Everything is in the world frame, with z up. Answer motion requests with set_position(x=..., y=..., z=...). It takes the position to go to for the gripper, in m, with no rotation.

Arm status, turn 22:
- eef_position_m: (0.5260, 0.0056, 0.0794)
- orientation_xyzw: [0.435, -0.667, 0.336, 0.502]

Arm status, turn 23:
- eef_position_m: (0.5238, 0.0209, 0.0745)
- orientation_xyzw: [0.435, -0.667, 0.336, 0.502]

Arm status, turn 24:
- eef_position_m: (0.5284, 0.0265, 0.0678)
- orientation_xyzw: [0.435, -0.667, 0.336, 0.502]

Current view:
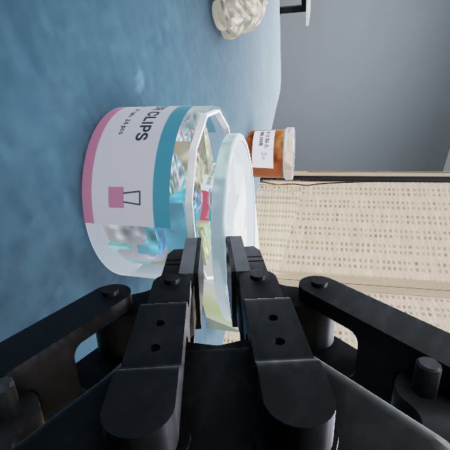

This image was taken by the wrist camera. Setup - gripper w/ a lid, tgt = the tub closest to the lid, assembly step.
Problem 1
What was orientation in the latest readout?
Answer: [0.435, -0.667, 0.336, 0.502]

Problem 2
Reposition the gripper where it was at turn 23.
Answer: set_position(x=0.5238, y=0.0209, z=0.0745)
